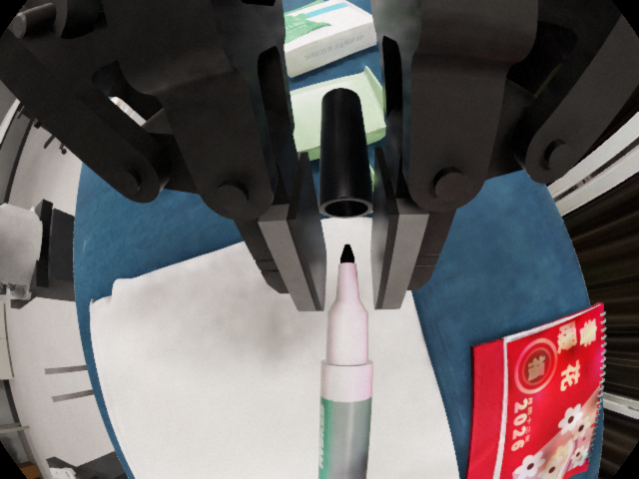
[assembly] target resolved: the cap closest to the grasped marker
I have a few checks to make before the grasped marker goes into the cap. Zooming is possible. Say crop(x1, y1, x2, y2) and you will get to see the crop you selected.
crop(290, 190, 450, 350)
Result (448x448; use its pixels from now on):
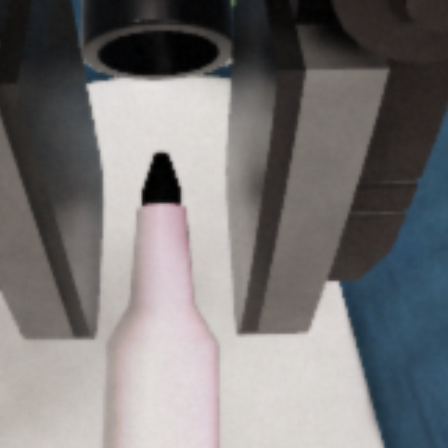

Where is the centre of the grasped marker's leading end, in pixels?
(161, 153)

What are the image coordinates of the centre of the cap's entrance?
(158, 55)

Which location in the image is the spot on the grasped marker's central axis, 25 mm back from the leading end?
(161, 392)

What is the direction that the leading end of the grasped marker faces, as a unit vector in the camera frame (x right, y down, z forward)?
[0.02, -0.96, 0.28]

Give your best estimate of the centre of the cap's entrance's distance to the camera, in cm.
7.4 cm

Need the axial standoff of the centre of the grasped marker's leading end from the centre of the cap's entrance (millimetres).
8.8 mm

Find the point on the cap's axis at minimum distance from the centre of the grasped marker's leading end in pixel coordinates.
(161, 138)

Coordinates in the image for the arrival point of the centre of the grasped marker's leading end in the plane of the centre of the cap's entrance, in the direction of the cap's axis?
(158, 76)

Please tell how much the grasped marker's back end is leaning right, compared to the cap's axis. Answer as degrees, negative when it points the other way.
-0.7

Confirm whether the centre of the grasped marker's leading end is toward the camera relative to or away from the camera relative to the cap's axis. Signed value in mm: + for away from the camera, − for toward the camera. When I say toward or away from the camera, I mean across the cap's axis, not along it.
+6.2

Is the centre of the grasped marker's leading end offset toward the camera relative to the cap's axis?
No
